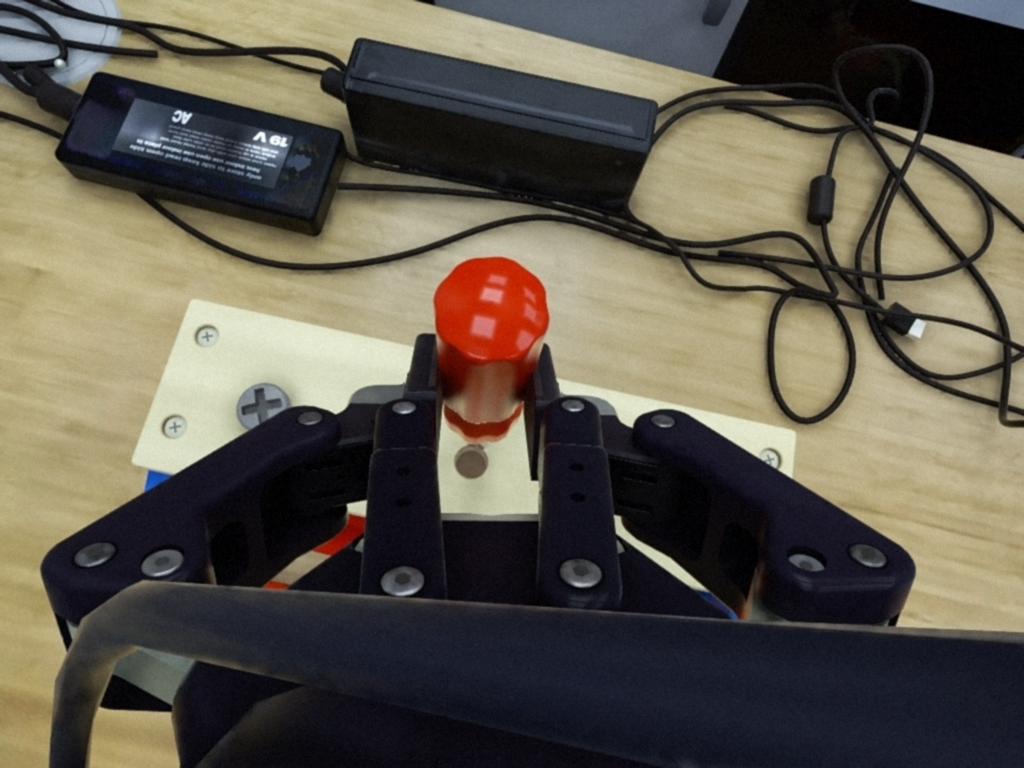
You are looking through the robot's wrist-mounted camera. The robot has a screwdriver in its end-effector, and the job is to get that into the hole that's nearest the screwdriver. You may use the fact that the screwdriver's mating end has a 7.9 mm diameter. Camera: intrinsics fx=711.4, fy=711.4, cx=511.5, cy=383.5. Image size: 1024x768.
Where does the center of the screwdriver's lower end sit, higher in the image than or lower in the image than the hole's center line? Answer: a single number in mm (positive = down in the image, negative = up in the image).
-7.1
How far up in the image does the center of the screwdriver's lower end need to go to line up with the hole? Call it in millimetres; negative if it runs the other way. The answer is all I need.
-7.1
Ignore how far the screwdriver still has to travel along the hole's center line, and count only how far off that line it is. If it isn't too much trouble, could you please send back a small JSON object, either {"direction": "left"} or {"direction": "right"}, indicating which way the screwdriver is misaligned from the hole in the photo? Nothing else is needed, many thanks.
{"direction": "right"}
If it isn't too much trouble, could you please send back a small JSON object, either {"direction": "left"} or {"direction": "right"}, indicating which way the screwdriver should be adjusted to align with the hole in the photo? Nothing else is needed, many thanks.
{"direction": "left"}
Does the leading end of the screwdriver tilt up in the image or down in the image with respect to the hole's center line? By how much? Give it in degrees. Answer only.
down, 1.1°
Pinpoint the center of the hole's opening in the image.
(471, 461)
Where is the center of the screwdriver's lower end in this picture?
(478, 442)
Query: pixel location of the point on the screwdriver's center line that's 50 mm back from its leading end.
(481, 408)
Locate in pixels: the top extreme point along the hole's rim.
(471, 446)
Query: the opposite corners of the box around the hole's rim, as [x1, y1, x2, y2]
[455, 446, 486, 477]
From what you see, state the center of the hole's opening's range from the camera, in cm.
27.5 cm
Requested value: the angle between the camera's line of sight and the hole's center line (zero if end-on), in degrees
10.0°
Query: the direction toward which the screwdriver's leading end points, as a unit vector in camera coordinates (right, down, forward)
[-0.07, 0.30, 0.95]
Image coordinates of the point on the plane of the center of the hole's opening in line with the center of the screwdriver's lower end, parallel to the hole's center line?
(477, 443)
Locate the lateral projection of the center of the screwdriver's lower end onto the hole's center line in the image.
(471, 460)
